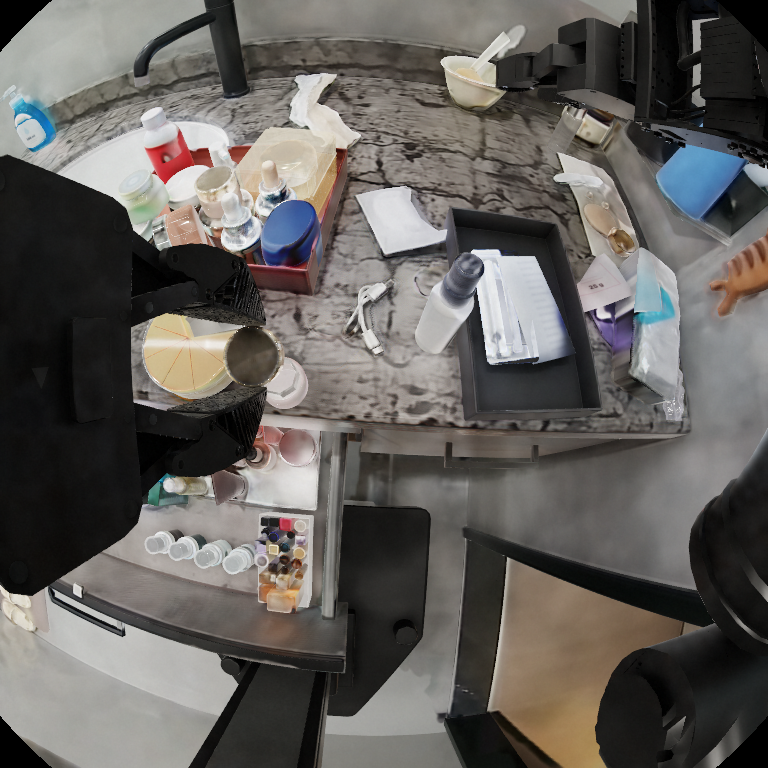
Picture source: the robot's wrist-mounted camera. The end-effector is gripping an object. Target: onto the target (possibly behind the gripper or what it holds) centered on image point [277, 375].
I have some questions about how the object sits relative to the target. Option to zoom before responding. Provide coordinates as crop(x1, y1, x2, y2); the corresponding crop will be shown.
crop(200, 330, 300, 430)
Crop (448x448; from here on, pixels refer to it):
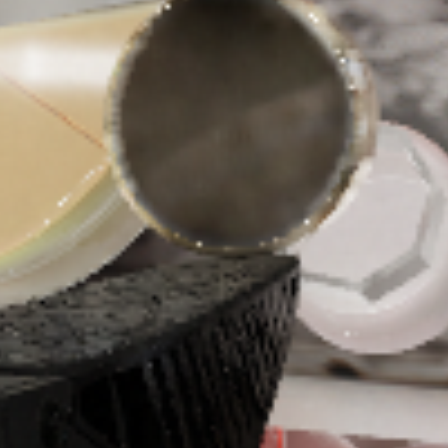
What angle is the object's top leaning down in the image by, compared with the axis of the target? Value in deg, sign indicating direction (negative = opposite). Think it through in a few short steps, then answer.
Leading end at (252, 118)
10 mm back along its center line: (233, 119)
If it were straight, that would be at (231, 90)
The difference has a component of 27.7 px down in the image
At about 7.75 px/mm, that's 27.7 / 7.75 = 3.6 mm
Its top leans asin(3.6 / 10) = 21° that way, so its leading end points up in the image
So: 21
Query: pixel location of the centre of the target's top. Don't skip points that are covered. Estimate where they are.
(347, 202)
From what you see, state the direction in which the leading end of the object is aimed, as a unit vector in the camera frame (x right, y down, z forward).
[-0.12, -0.09, 0.99]
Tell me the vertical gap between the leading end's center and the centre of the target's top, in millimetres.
40.4 mm
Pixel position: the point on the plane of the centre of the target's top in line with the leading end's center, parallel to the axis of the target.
(321, 211)
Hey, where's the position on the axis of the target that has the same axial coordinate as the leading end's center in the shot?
(283, 107)
